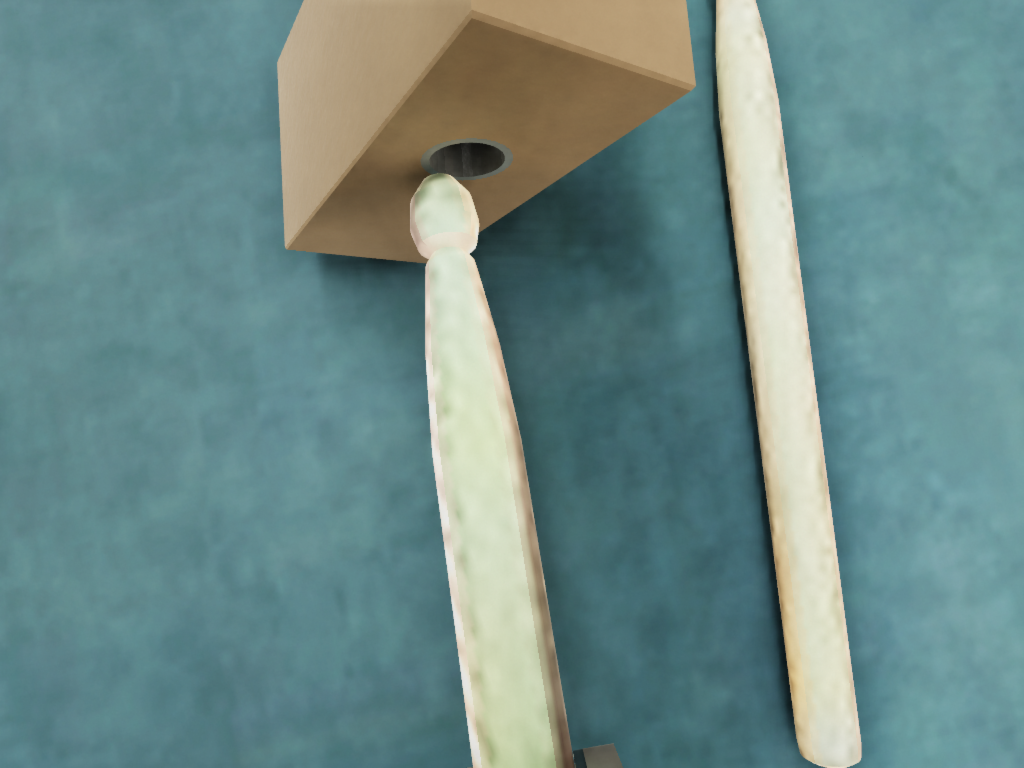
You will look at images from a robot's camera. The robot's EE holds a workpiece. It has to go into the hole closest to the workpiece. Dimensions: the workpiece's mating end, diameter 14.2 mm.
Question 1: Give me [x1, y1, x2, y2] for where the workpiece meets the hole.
[230, 110, 570, 450]
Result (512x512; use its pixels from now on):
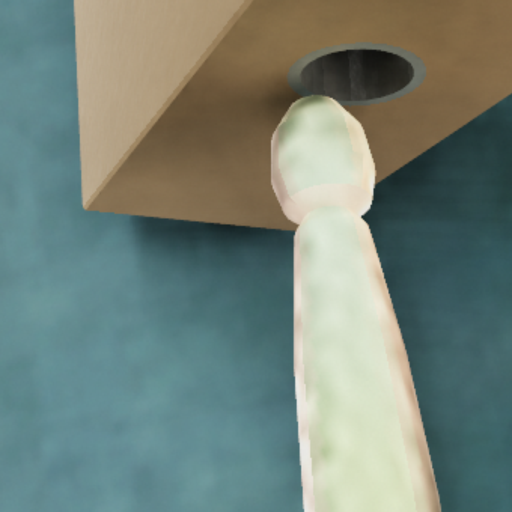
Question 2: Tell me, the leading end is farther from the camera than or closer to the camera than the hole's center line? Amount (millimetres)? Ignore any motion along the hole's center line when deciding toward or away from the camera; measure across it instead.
3.4 mm farther
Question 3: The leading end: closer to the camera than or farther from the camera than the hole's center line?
Farther
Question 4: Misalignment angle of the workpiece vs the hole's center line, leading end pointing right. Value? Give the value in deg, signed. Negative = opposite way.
-4.1
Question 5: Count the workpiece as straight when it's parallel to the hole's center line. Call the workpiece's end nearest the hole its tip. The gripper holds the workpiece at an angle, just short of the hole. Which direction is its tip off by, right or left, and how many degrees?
Left, 4.1 degrees
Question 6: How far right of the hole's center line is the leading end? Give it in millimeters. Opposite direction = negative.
-6.2
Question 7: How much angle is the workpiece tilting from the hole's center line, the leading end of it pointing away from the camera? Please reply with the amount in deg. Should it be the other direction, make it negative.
9.8
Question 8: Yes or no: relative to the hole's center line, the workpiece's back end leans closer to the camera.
Yes
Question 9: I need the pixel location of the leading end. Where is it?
(312, 99)
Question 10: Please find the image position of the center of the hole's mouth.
(357, 76)
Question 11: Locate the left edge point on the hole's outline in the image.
(299, 79)
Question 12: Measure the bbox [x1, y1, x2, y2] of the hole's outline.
[299, 48, 414, 101]
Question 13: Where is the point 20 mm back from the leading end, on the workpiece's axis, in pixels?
(331, 232)
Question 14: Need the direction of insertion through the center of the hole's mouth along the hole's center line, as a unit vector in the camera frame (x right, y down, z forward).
[-0.08, -0.99, 0.11]
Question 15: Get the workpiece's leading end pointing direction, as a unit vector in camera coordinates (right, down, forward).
[-0.16, -0.95, 0.27]
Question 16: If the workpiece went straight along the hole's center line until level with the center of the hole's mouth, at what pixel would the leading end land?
(311, 90)
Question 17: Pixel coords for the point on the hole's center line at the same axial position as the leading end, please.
(357, 86)
